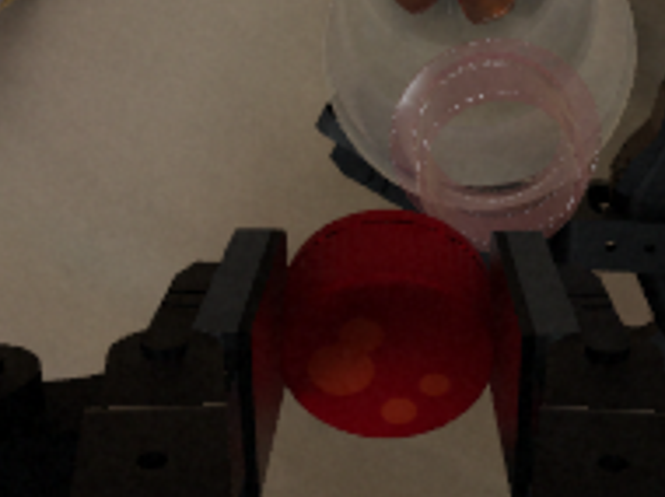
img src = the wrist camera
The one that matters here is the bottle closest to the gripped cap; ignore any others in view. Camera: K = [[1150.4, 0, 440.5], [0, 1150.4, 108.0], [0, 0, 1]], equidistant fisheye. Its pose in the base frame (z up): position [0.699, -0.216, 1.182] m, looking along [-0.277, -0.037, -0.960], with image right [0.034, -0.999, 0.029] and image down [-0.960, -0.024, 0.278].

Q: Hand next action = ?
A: Tilt the gripped cap's rear end 11.8 degrees closer to the camera, pivoting on its leading end. Shift the gripped cap 17.7 mm right and 14.3 mm closer to the camera. Then guide it straight on.
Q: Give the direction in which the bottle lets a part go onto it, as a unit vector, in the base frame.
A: [0.00, 0.00, -1.00]
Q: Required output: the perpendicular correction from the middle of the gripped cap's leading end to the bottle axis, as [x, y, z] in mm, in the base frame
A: [16.2, -16.0, 0.0]
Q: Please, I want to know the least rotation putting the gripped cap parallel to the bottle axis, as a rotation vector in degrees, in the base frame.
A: [-1, 12, 0]
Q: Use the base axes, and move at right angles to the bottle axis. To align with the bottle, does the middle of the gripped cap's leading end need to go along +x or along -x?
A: +x
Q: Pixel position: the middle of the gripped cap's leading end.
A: (387, 294)
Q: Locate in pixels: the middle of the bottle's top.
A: (501, 174)
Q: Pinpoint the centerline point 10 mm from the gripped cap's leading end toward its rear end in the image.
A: (387, 338)
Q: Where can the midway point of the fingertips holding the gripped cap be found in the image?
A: (388, 314)
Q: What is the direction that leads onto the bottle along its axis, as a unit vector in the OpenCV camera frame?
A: [-0.03, -0.28, 0.96]
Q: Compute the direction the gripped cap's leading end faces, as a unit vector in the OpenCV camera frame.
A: [-0.04, -0.47, 0.88]
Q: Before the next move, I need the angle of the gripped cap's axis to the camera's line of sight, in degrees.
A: 37.1
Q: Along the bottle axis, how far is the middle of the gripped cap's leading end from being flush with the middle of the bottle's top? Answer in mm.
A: 6.5 mm
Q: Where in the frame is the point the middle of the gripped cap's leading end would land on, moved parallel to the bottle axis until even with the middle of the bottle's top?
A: (387, 275)
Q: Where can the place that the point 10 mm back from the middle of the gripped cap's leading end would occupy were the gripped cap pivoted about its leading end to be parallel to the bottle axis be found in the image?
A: (386, 326)
